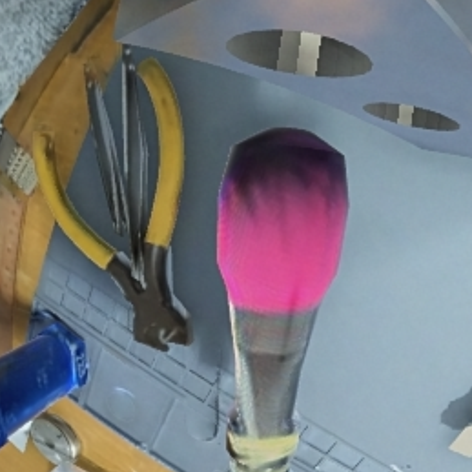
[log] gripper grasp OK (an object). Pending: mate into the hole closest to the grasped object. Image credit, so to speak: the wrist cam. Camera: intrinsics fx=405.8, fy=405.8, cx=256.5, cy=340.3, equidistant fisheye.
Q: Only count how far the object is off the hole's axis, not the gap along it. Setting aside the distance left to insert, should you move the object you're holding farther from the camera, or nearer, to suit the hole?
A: Nearer
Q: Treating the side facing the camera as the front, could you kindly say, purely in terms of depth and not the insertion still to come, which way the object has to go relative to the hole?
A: Toward the front
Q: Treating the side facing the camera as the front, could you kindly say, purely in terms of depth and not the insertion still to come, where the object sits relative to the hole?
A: Behind it
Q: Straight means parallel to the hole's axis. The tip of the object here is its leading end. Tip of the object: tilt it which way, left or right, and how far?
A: 4° to the right
